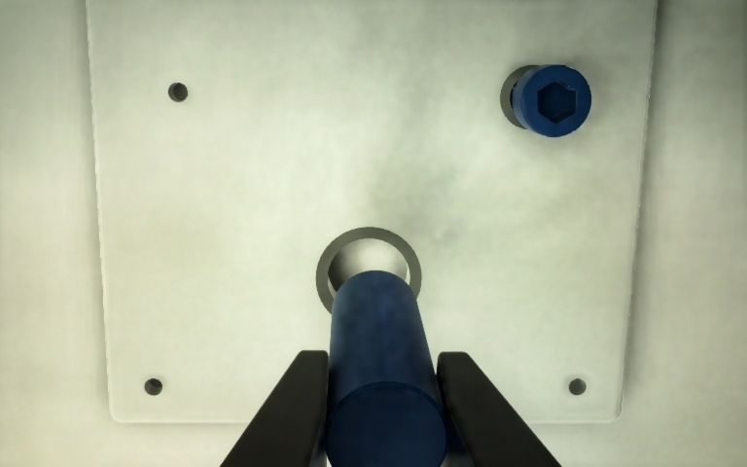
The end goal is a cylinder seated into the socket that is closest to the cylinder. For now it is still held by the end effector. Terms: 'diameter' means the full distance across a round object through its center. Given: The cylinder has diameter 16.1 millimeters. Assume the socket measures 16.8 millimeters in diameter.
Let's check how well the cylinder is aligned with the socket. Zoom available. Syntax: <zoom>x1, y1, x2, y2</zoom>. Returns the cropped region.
<zoom>230, 117, 580, 467</zoom>
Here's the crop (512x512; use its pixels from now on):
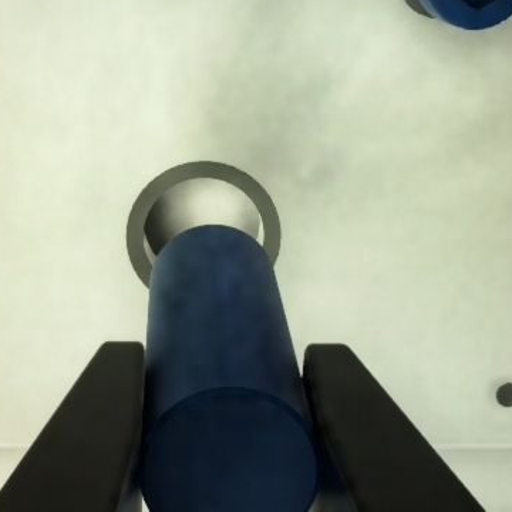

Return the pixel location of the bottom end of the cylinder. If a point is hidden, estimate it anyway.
[212, 283]

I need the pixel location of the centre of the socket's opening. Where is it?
[203, 237]

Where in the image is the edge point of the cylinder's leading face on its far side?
[219, 341]

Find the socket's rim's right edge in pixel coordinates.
[264, 229]

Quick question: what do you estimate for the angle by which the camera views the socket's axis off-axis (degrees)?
16°

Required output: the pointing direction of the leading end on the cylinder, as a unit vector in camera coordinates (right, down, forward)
[-0.03, -0.25, 0.97]

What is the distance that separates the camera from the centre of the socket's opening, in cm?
16.4 cm

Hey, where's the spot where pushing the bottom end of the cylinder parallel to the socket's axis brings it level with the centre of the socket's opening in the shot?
[208, 248]

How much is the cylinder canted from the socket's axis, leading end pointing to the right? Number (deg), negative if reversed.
1

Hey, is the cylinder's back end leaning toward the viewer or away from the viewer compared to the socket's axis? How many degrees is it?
away, 2°

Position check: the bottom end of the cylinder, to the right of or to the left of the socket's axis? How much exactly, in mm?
right, 0.5 mm

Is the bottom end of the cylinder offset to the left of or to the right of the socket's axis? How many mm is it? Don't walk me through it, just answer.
right, 0.5 mm

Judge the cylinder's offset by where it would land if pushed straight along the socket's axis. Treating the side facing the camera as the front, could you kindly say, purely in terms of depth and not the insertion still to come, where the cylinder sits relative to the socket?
Behind it

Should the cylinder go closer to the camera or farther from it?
Closer
